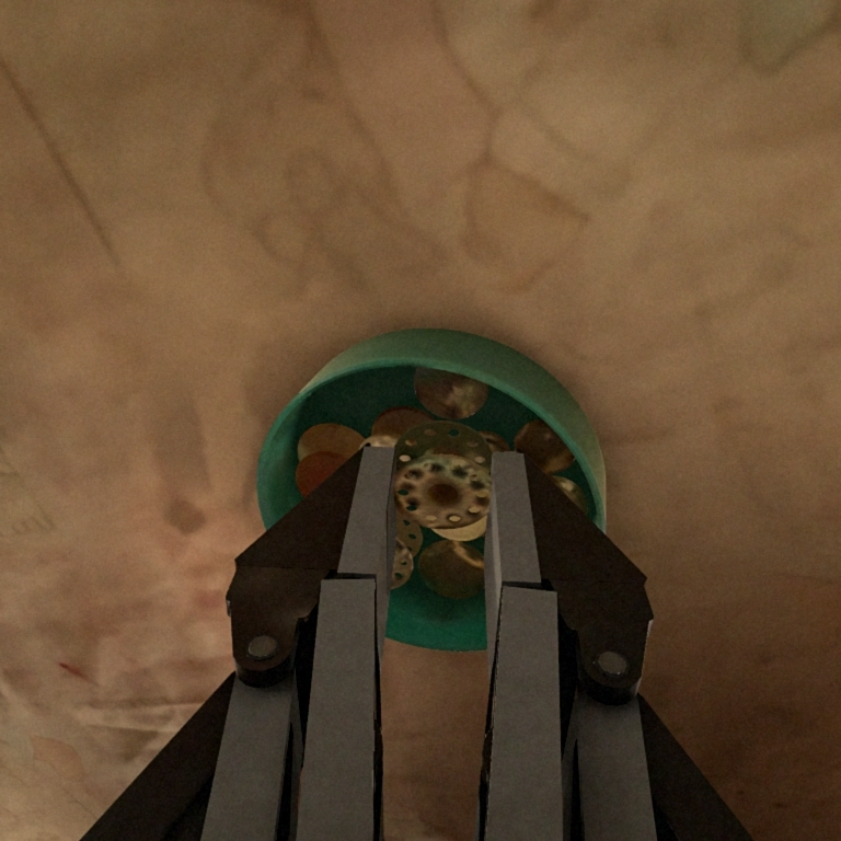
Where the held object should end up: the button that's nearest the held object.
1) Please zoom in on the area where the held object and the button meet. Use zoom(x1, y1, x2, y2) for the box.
zoom(360, 330, 580, 550)
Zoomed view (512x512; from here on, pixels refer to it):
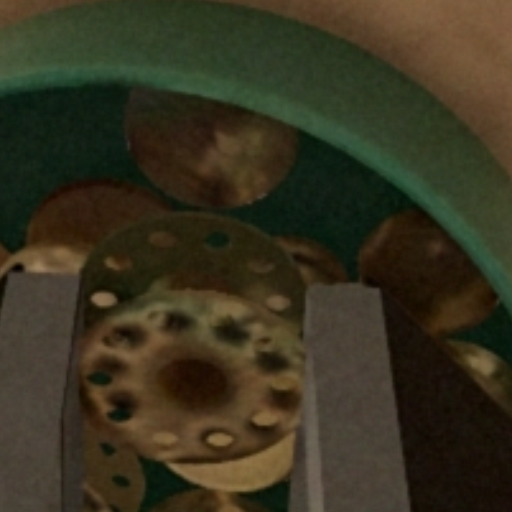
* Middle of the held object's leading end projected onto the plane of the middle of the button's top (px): (239, 173)
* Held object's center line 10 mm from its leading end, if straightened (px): (165, 361)
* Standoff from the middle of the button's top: 23 mm
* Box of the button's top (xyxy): [122, 54, 296, 211]
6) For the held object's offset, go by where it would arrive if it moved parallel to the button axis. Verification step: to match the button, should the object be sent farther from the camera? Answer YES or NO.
NO
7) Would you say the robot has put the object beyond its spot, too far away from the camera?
Yes
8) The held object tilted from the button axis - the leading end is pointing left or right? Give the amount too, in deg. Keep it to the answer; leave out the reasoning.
Left, 12.8 degrees
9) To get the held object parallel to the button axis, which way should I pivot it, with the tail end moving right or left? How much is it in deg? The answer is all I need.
Left, 12.8 degrees
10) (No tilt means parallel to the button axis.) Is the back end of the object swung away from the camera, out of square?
Yes
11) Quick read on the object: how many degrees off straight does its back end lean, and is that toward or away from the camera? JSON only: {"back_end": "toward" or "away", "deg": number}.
{"back_end": "away", "deg": 5.0}
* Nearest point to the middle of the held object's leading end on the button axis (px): (154, 257)
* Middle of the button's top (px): (207, 136)
